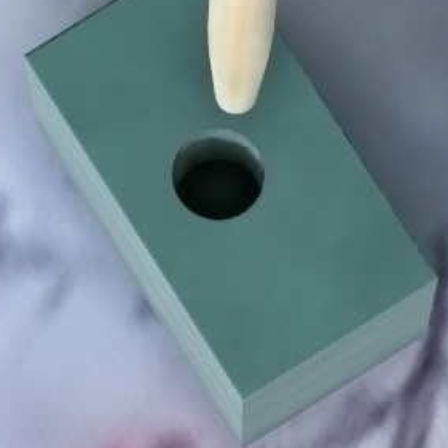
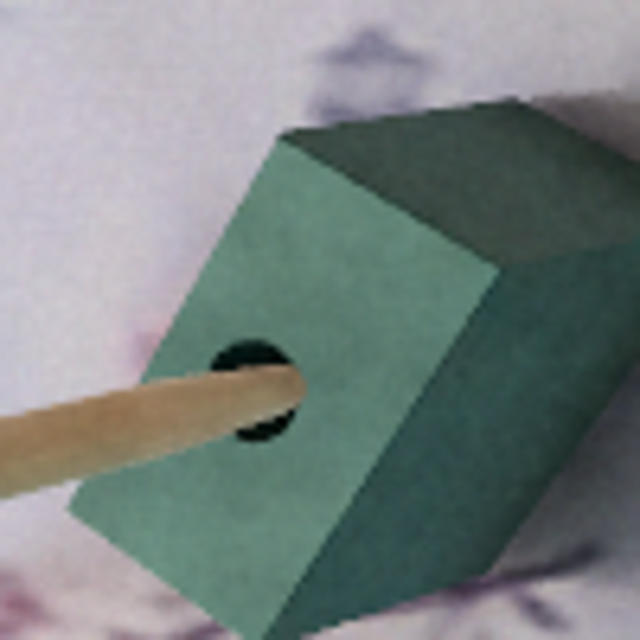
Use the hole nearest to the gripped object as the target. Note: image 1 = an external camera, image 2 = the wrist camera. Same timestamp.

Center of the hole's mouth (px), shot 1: (218, 174)
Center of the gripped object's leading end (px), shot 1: (235, 96)
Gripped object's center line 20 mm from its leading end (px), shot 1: (239, 39)
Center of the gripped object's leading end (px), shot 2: (287, 386)
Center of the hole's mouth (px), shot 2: (251, 391)
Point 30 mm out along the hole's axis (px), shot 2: (34, 444)
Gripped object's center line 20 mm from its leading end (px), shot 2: (161, 418)
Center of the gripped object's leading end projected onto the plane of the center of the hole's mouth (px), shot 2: (326, 377)
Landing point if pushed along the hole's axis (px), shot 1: (235, 107)
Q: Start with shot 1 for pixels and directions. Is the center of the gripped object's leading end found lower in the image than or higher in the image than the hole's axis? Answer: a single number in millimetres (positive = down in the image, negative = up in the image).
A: -6.1
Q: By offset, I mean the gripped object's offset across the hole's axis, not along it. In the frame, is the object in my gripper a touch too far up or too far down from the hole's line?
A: up
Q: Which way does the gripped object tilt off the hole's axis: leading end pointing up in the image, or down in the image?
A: Down
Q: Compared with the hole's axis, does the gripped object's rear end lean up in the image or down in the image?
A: Up
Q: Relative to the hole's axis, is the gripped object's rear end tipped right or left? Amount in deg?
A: 1 degree right
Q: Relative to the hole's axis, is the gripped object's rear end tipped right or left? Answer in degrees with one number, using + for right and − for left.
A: 1
